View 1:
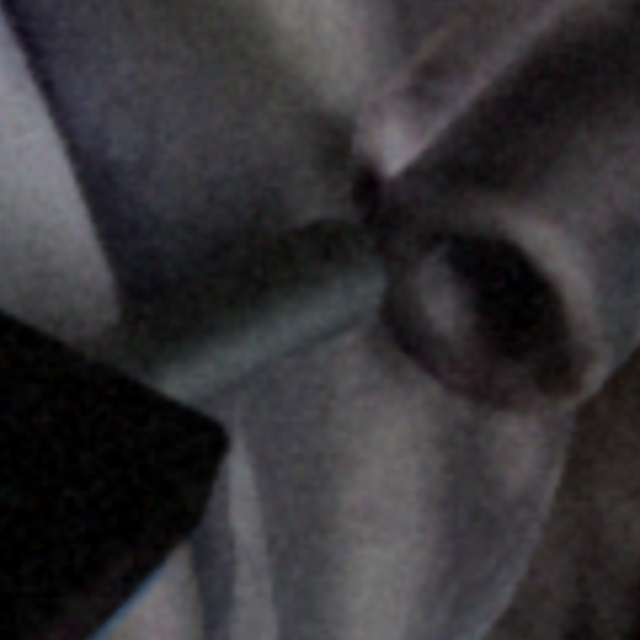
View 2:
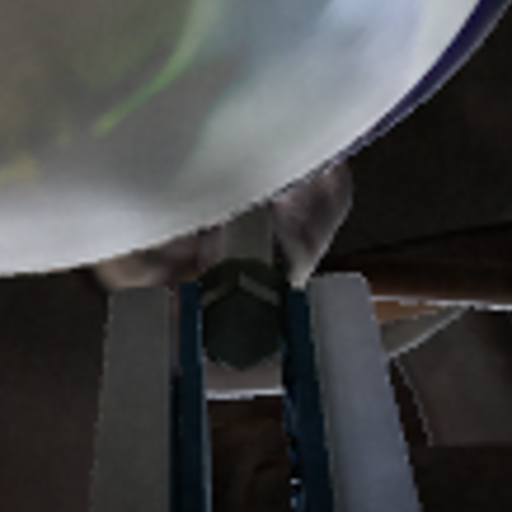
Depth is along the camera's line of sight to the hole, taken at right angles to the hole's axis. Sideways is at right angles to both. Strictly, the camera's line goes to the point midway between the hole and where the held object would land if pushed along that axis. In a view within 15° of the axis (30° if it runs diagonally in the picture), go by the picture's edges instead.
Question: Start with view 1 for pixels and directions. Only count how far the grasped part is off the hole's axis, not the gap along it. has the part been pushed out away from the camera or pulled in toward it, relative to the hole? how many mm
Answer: pushed out away from the camera, 1.8 mm

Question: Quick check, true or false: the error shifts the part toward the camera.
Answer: False

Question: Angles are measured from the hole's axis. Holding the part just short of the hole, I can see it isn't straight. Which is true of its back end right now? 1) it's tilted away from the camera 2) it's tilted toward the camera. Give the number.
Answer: 2

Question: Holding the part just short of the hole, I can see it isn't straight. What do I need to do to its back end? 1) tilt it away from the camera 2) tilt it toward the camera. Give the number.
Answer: 1

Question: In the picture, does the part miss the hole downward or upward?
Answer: It misses upward in the picture.

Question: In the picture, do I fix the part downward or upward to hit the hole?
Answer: Fix it downward in the picture.

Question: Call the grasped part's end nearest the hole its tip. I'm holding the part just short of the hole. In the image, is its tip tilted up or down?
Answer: Down

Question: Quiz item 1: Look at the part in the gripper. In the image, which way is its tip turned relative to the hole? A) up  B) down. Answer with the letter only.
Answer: B
